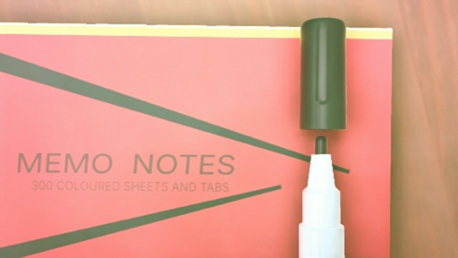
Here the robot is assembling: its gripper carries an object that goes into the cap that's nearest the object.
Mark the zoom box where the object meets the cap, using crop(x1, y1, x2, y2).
crop(270, 110, 390, 230)
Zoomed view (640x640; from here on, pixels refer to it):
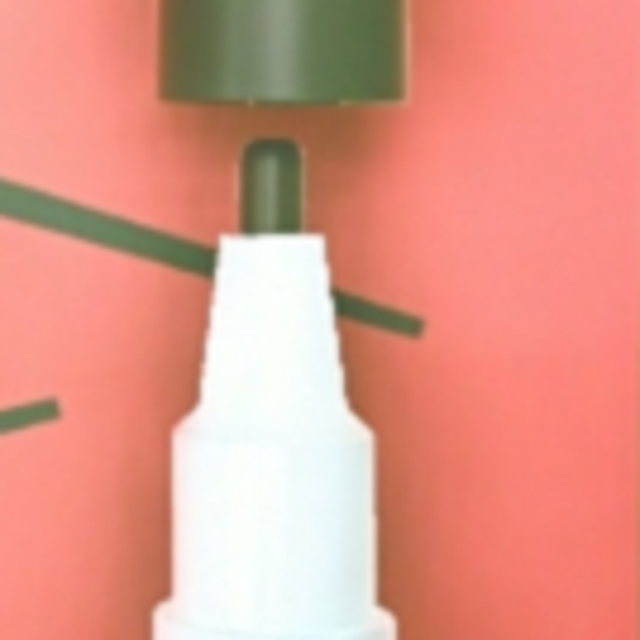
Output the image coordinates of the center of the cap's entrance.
[279, 104]
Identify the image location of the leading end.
[271, 138]
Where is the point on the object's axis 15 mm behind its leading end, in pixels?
[272, 383]
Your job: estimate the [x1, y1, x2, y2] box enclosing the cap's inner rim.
[176, 103, 384, 104]
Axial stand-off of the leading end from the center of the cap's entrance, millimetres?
2 mm
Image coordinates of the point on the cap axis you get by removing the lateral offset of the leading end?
[279, 138]
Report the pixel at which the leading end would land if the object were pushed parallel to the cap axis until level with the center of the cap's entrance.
[271, 104]
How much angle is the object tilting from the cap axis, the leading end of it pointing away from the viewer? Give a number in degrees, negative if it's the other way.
0
